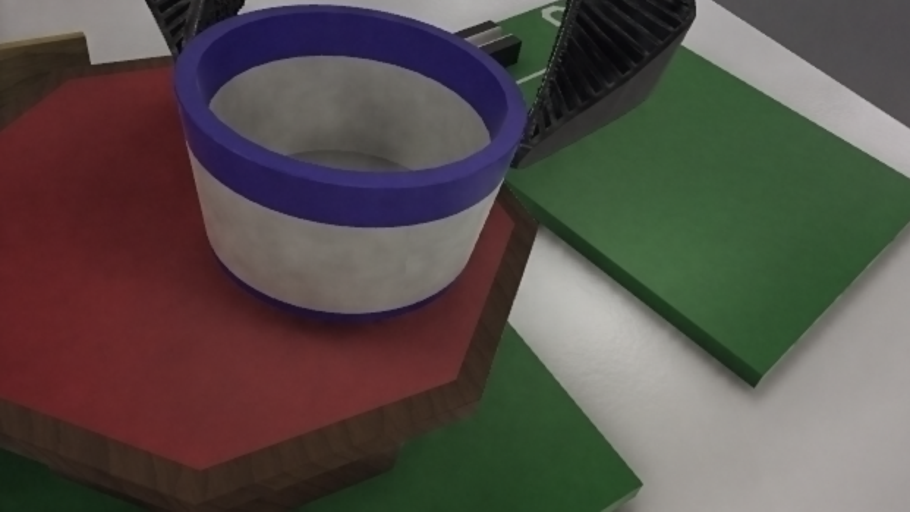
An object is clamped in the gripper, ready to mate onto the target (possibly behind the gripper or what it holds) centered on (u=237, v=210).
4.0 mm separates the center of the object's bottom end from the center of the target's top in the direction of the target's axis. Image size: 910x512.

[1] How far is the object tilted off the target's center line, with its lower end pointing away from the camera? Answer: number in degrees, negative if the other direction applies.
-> -4
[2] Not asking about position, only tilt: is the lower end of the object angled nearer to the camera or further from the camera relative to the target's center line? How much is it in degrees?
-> nearer, 4 deg
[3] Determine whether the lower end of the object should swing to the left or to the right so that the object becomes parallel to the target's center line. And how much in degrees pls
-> right, 1 deg
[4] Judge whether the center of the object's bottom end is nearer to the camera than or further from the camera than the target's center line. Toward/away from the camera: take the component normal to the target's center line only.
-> nearer
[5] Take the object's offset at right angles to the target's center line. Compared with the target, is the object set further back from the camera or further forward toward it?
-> Further forward
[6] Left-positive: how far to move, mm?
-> 23.9 mm
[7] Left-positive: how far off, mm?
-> -23.9 mm
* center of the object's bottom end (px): [343, 228]
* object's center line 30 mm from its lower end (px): [354, 116]
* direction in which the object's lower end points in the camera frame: [-0.18, 0.75, 0.64]
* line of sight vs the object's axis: 50 deg
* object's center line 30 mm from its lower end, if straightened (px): [351, 121]
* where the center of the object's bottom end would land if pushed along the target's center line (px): [342, 240]
